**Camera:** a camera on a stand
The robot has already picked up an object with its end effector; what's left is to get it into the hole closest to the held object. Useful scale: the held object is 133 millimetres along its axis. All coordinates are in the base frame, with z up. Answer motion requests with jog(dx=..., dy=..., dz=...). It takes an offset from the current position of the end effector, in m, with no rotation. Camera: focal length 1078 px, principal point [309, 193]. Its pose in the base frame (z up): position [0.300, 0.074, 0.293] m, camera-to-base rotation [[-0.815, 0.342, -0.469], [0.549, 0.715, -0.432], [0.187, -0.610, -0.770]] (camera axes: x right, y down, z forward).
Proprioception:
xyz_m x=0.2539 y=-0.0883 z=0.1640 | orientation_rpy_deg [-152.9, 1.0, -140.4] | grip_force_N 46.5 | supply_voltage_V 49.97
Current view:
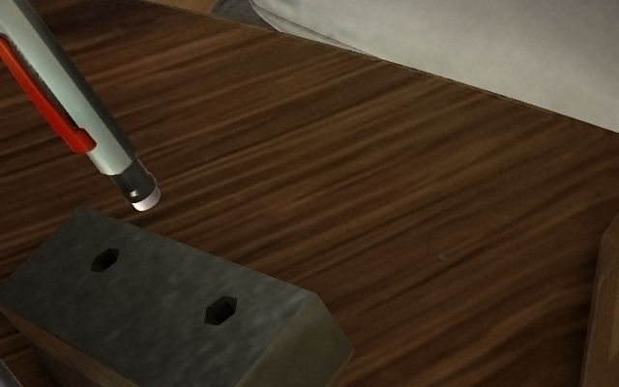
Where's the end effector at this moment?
x=0.2539 y=-0.0883 z=0.1640
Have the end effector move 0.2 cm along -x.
jog(dx=-0.0020, dy=0.0000, dz=0.0000)
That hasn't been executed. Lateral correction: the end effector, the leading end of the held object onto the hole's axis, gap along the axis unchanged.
jog(dx=0.0017, dy=-0.0016, dz=-0.0019)
